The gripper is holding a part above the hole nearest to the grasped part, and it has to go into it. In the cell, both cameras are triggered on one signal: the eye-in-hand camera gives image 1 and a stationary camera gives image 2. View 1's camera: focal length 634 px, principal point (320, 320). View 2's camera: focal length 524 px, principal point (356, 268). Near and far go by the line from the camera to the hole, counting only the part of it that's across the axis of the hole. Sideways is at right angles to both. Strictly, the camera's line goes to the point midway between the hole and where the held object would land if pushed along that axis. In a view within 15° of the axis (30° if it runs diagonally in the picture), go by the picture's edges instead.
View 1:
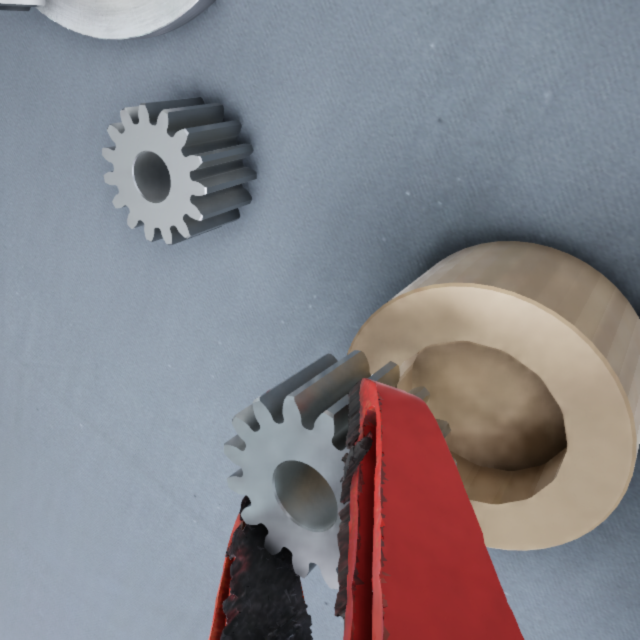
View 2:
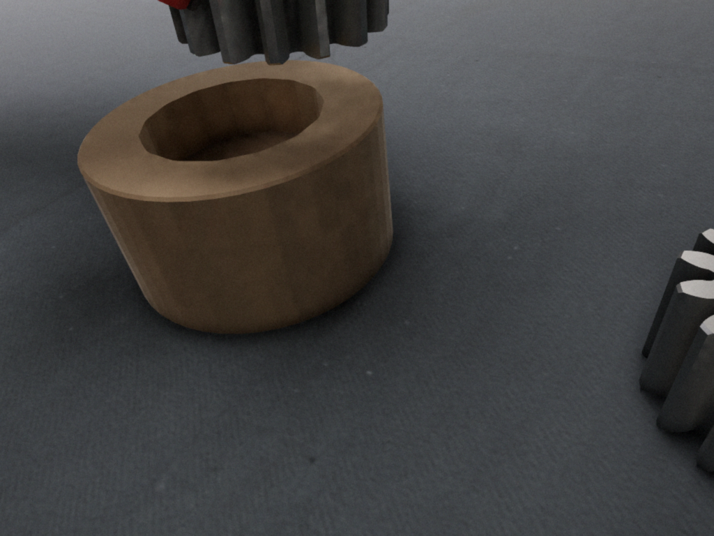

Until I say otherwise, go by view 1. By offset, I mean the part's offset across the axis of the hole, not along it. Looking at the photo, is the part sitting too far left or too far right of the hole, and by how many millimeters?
Too far left, 17 mm
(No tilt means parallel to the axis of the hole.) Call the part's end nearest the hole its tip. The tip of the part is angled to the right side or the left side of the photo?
It is angled to the right side.
